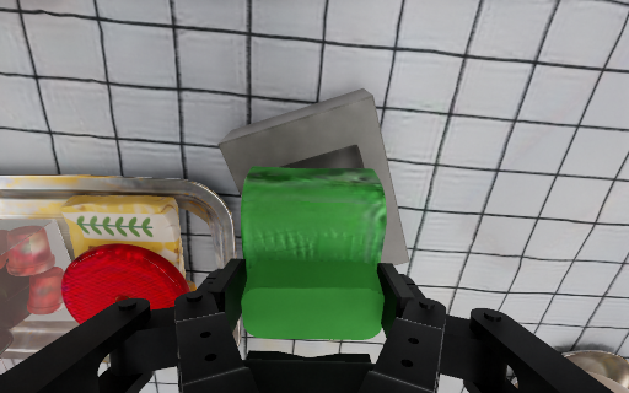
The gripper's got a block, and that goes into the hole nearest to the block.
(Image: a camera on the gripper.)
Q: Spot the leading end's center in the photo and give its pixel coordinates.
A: (311, 220)

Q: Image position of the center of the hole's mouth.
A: (320, 204)

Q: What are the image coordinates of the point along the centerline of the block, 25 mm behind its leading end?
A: (310, 245)

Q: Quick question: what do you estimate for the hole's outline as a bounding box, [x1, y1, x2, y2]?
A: [254, 143, 380, 256]

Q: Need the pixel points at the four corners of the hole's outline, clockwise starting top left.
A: (254, 174), (358, 143), (380, 232), (288, 256)

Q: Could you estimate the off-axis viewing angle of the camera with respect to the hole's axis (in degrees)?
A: 26

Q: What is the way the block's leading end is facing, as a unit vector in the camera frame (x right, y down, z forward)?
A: [0.00, -0.40, 0.92]

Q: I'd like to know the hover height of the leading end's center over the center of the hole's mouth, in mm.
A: 35

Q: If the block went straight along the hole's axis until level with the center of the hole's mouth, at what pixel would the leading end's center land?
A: (311, 195)

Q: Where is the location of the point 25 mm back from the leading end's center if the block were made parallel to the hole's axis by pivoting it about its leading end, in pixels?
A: (311, 245)

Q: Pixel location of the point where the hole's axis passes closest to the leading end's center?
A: (322, 231)

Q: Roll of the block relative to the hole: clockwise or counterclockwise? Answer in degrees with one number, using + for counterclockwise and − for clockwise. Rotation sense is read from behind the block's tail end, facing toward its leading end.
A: -18

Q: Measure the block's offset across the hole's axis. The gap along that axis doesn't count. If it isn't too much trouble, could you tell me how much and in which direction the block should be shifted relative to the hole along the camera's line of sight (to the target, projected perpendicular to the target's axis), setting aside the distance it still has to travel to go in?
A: 7 mm away from the camera

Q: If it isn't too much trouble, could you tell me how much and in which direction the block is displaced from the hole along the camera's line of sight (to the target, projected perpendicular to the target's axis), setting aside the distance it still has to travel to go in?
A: 7 mm toward the camera
